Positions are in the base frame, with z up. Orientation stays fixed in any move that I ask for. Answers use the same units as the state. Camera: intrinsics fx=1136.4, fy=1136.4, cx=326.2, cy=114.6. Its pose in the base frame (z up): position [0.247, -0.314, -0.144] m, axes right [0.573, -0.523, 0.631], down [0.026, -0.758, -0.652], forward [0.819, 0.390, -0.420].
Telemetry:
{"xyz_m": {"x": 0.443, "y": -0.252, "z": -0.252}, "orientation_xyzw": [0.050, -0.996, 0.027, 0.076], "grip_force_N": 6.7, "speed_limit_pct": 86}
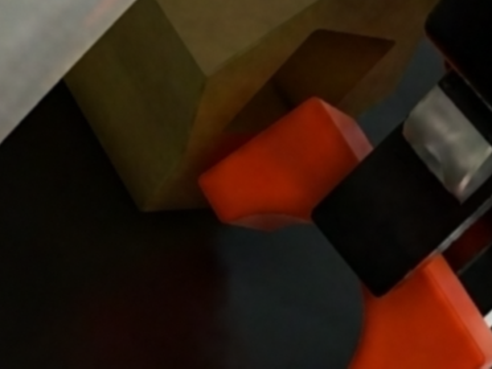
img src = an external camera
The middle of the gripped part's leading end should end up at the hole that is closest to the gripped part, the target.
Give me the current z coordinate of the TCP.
-0.252 m
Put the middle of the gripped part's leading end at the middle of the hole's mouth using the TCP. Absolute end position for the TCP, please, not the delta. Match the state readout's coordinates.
{"x": 0.444, "y": -0.248, "z": -0.237}
